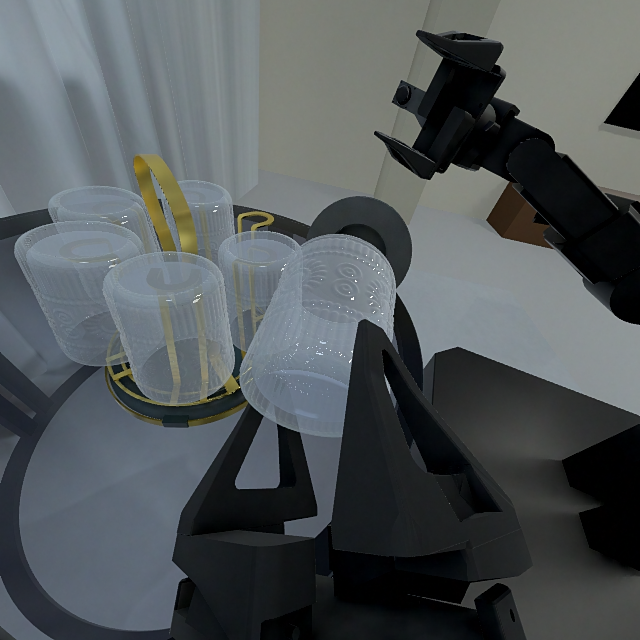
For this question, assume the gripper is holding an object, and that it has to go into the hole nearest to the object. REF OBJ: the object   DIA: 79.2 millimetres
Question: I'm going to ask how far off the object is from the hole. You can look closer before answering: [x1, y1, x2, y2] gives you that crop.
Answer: [210, 120, 550, 460]
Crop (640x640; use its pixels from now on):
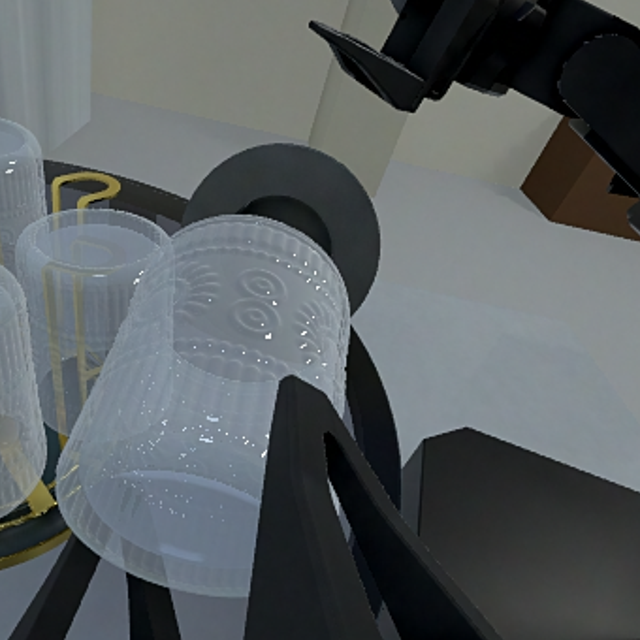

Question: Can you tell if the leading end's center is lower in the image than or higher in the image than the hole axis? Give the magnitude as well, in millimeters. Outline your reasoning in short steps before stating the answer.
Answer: Leading end at (242, 311), hole at (274, 254)
Gap along the axis ≈ 190.6 mm
Pushed straight in, it lands at (289, 238)
Its miss has a component of 16.3 px up in the image
Scale that way ≈ 1.4 px/mm
Offset = 16.3 / 1.4 = 11.6 mm
=> Higher, 11.6 mm

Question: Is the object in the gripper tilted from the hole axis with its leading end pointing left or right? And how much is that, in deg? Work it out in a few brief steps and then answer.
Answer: Leading end at (242, 311)
50 mm back along its center line: (219, 404)
If it were straight, that would be at (211, 358)
The difference has a component of 6.3 px right
At about 3.25 px/mm, that's 6.3 / 3.25 = 1.9 mm
Its rear end leans asin(1.9 / 50) = 2° that way, so its leading end points left
=> Left, 2 degrees

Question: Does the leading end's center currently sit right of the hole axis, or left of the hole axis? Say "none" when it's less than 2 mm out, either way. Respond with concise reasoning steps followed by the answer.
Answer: Leading end at (242, 311), hole at (274, 254)
Gap along the axis ≈ 190.6 mm
Pushed straight in, it lands at (289, 238)
Its miss has a component of 14.5 px right
Scale that way ≈ 1.37 px/mm
Offset = 14.5 / 1.37 = 10.6 mm
=> Right

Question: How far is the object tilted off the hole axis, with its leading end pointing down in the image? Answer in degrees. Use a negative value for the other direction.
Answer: -19

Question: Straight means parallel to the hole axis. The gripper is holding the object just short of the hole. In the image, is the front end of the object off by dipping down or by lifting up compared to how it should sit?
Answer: up
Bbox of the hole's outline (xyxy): [219, 195, 331, 308]
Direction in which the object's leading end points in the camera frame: [0.19, -0.68, 0.71]
